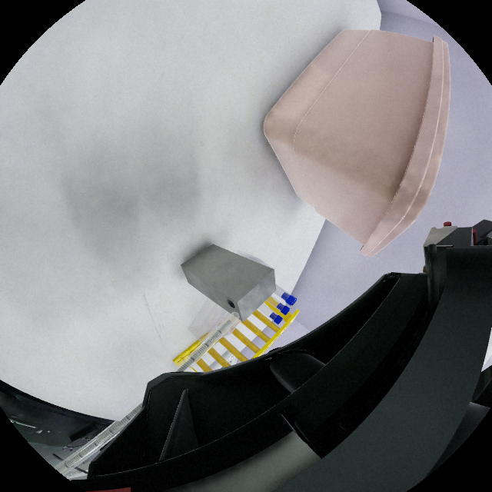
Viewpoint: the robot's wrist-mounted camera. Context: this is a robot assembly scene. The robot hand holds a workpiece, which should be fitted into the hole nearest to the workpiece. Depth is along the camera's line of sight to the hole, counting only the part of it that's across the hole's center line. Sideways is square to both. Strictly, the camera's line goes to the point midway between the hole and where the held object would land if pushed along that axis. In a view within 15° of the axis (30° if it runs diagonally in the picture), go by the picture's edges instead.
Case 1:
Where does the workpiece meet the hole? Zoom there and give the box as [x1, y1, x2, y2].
[190, 260, 290, 360]
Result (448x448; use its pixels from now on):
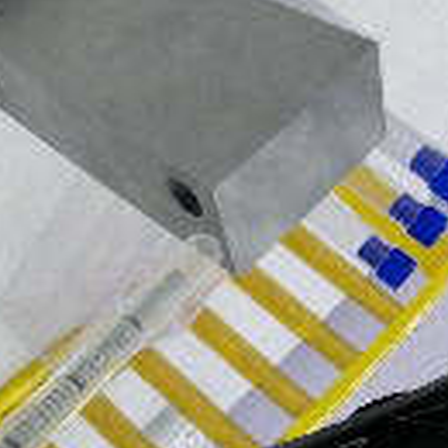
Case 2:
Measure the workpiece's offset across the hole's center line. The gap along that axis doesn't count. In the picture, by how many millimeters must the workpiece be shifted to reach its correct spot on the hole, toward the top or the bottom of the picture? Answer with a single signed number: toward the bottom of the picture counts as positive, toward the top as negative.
-8.2 mm
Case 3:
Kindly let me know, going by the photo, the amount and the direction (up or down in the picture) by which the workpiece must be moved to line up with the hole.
Up, 8.2 mm
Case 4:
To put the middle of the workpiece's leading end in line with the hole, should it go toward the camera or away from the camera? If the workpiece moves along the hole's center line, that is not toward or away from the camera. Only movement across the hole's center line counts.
Away
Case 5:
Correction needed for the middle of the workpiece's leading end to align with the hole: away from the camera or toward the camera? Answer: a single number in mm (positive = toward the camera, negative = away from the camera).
-7.3
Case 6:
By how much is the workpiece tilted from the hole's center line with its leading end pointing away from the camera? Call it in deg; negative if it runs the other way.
14
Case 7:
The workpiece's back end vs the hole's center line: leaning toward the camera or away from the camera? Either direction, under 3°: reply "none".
Toward
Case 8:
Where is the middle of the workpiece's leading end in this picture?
[210, 243]
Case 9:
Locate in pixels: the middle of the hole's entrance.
[184, 197]
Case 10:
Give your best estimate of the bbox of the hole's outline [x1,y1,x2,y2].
[166, 177, 202, 216]
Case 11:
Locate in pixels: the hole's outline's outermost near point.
[190, 190]
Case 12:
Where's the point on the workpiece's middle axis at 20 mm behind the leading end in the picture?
[130, 327]
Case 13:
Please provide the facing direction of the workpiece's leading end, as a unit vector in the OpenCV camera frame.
[0.54, -0.39, 0.75]
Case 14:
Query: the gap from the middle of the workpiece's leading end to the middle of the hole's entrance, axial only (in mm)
4.6
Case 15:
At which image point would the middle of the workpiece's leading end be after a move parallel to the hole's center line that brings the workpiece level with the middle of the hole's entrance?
[231, 224]
